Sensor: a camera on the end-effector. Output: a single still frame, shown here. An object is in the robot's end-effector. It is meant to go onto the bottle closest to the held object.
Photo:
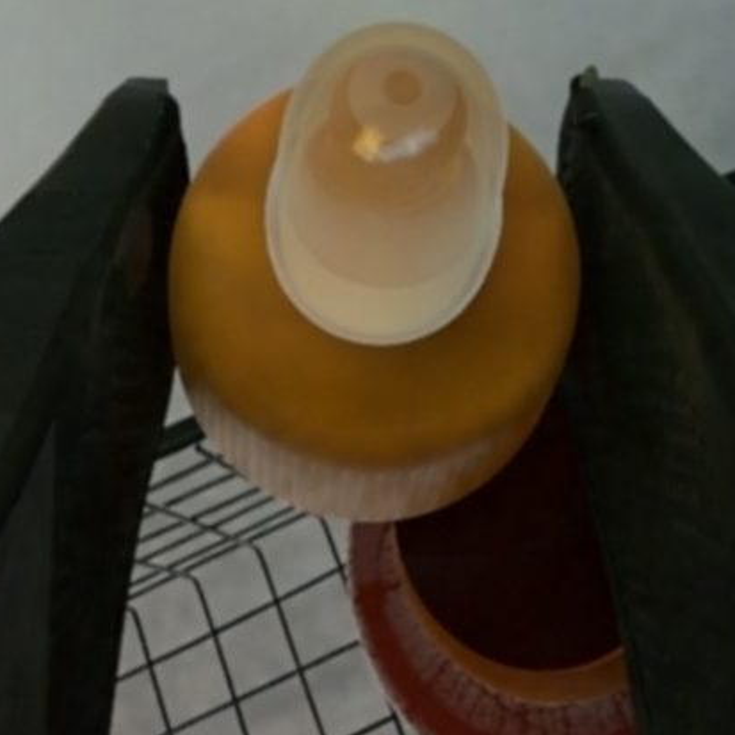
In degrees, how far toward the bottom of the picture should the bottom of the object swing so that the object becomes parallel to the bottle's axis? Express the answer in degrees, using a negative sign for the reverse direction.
-1

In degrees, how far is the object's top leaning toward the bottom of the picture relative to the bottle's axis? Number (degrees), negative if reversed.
-1

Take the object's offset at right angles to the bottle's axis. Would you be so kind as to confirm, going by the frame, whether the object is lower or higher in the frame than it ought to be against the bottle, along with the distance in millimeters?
Higher, 14 mm

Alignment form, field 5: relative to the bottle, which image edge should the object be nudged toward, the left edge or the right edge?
Right edge
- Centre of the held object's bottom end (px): (366, 314)
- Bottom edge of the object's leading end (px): (368, 523)
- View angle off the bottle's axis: 8°

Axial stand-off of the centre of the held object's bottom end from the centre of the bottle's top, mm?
Unclear when looking along the axis: probably 9 to 23 mm. A look from the side would help.
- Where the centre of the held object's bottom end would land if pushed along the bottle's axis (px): (390, 347)
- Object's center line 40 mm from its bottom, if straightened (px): (245, 142)
